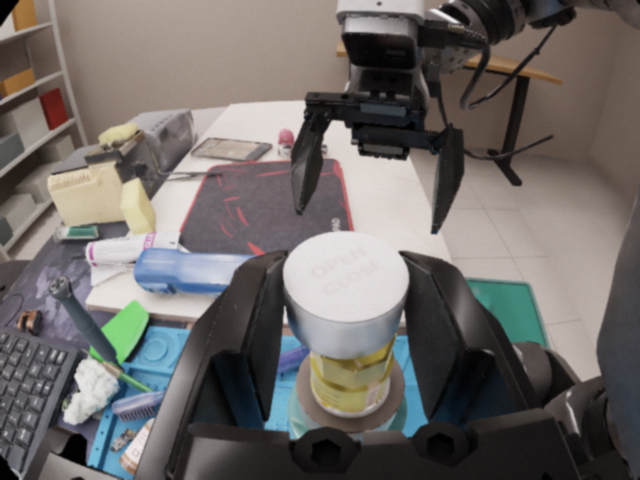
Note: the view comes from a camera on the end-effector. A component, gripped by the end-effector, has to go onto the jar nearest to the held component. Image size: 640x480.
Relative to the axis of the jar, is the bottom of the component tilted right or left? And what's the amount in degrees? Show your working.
Bottom at (343, 309)
10 mm back along its center line: (345, 288)
If it were straight, that would be at (344, 288)
The difference has a component of 0.4 px right
At about 3.56 px/mm, that's 0.4 / 3.56 = 0.1 mm
Its top leans asin(0.1 / 10) = 1° that way, so its bottom points left
So: left, 1 degree
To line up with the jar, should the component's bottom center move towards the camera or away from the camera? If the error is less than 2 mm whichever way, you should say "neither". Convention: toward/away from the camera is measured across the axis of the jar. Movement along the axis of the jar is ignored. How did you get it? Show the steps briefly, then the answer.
Bottom at (343, 309), jar at (354, 334)
Gap along the axis ≈ 19.0 mm
Pushed straight on, it lands at (342, 343)
Its miss has a component of 9.6 px towards the camera
Scale that way ≈ 2.36 px/mm
Offset = 9.6 / 2.36 = 4.1 mm
So: away
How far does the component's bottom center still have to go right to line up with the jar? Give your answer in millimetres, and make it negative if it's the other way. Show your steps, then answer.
Bottom at (343, 309), jar at (354, 334)
Gap along the axis ≈ 19.0 mm
Pushed straight on, it lands at (342, 343)
Its miss has a component of 11.3 px left
Scale that way ≈ 2.86 px/mm
Offset = 11.3 / 2.86 = 4.0 mm
So: 4.0
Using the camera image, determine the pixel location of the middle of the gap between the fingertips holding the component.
(343, 257)
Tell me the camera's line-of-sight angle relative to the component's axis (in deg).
38 degrees
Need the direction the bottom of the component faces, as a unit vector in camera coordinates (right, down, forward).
[0.01, 0.77, 0.64]
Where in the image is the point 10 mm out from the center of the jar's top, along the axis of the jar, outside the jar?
(355, 317)
